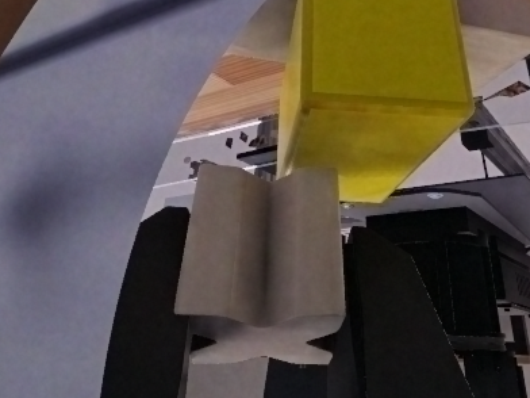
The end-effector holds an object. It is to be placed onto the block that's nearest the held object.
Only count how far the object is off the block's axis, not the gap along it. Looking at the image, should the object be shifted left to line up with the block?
No
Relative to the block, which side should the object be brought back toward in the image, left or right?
Right
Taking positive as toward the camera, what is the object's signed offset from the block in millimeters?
+3.5 mm
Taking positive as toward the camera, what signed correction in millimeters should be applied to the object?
-3.5 mm
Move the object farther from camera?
Yes
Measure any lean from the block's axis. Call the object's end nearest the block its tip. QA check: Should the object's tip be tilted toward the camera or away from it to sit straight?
The tip should be tilted 15° toward the camera.
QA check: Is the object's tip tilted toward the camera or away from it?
The tip is tilted 15° away from the camera.
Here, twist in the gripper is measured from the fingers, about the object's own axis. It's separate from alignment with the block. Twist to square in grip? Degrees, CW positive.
+5°
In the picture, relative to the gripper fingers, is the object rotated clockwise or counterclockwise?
It's rotated counterclockwise.
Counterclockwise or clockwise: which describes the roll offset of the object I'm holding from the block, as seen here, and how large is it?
Counterclockwise, 4°.
